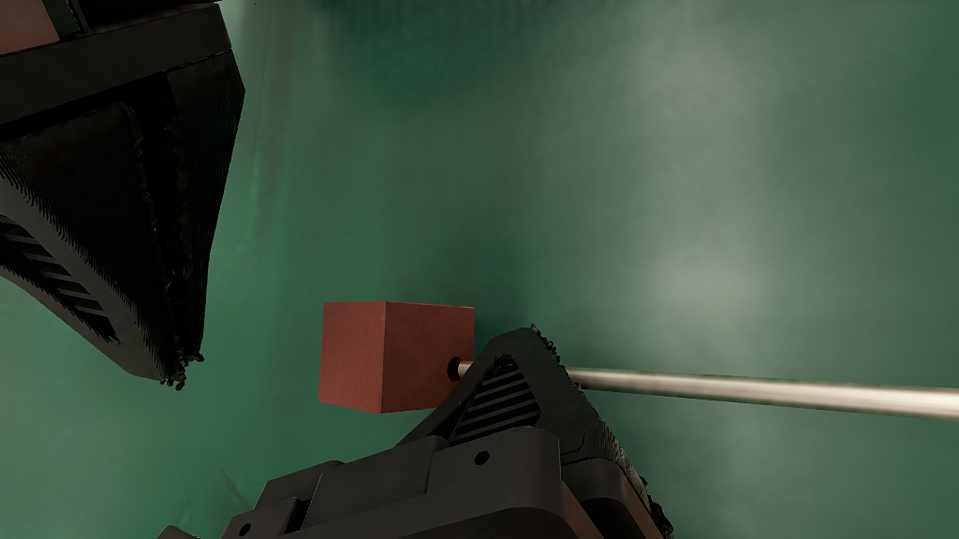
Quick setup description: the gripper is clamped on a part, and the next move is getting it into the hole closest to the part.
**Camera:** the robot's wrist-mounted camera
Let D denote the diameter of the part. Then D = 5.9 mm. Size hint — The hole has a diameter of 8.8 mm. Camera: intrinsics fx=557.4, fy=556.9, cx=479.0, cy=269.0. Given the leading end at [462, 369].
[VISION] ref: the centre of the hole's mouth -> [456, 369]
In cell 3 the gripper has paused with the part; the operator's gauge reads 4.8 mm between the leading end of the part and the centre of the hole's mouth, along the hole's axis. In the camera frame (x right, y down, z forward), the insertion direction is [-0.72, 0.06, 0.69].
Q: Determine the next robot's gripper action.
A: Move the part 1.7 mm to the far side. Then slide it straight in.
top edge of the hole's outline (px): [457, 356]
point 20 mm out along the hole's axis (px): [499, 373]
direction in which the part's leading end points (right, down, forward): [-0.73, 0.07, 0.68]
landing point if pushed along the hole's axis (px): [453, 368]
